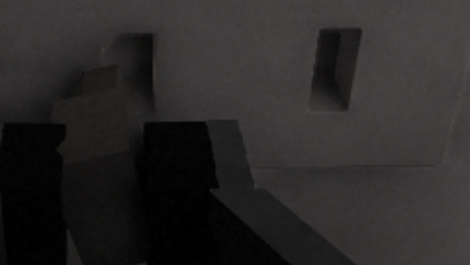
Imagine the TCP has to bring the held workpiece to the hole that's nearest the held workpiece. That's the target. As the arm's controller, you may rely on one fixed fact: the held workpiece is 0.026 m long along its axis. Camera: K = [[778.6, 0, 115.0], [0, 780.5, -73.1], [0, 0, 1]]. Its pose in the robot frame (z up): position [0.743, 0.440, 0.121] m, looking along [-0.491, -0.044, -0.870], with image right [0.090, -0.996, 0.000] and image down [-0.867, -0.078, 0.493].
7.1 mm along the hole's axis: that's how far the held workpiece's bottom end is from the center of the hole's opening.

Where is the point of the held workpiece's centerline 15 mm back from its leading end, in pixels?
(107, 164)
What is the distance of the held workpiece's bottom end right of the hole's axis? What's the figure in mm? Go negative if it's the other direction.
-4.0
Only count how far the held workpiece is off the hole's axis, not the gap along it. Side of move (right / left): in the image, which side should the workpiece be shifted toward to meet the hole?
Right
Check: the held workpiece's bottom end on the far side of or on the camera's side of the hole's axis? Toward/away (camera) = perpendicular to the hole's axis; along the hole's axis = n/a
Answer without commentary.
far side
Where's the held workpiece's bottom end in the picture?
(107, 107)
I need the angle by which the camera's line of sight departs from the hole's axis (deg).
40
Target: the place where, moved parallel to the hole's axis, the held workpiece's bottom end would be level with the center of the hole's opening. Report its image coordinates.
(107, 80)
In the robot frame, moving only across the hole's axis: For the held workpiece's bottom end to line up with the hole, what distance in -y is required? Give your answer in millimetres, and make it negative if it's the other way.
3.8
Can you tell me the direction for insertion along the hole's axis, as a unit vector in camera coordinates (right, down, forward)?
[0.00, -0.49, 0.87]
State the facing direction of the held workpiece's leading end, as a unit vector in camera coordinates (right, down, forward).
[-0.01, -0.40, 0.92]
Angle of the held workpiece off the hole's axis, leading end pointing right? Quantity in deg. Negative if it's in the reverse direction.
0
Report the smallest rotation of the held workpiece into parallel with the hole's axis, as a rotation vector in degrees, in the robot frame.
[0, -6, 0]
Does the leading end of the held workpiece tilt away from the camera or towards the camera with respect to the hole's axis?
away
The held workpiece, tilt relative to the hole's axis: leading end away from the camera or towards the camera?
away
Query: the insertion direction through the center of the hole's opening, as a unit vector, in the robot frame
[0.00, 0.00, -1.00]
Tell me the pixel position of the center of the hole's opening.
(129, 74)
